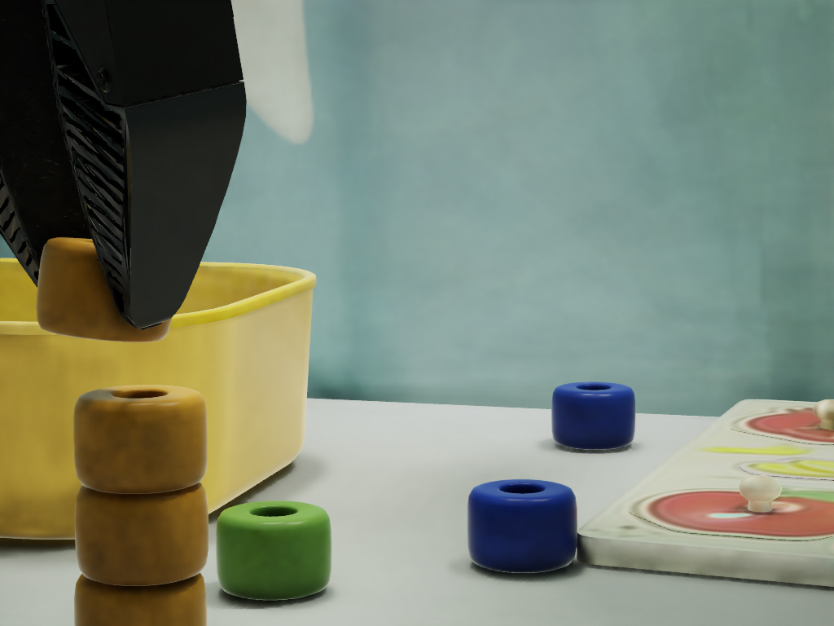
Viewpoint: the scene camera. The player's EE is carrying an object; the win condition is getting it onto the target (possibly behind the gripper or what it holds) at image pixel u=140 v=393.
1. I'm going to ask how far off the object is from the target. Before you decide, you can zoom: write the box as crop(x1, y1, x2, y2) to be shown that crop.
crop(0, 250, 290, 540)
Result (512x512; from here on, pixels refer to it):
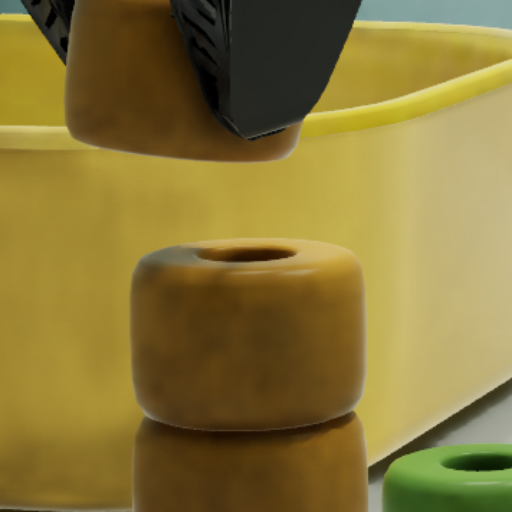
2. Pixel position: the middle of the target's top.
(247, 252)
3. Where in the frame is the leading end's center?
(180, 150)
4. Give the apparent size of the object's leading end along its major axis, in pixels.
227
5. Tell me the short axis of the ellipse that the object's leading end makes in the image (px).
21
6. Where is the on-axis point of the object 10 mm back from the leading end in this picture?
(188, 65)
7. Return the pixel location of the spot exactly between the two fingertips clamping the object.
(201, 119)
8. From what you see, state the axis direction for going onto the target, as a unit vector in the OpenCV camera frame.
[0.01, 0.99, 0.12]
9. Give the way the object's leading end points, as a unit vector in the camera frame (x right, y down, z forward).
[-0.11, 0.99, 0.07]
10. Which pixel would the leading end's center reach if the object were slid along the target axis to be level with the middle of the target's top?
(182, 259)
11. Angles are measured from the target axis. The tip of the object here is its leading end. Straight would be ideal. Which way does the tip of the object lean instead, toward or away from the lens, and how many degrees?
Toward the lens, 2°
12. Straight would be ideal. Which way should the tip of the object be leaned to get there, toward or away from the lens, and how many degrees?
Away from the lens, 2°
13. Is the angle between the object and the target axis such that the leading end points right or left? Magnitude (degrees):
7° left
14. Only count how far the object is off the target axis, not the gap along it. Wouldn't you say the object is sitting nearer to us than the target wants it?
Yes
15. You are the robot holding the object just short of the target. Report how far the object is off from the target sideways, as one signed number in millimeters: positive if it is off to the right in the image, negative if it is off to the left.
-7.6 mm
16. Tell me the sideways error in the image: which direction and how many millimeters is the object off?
Left, 7.6 mm
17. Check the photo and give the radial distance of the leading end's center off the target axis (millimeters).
8.2
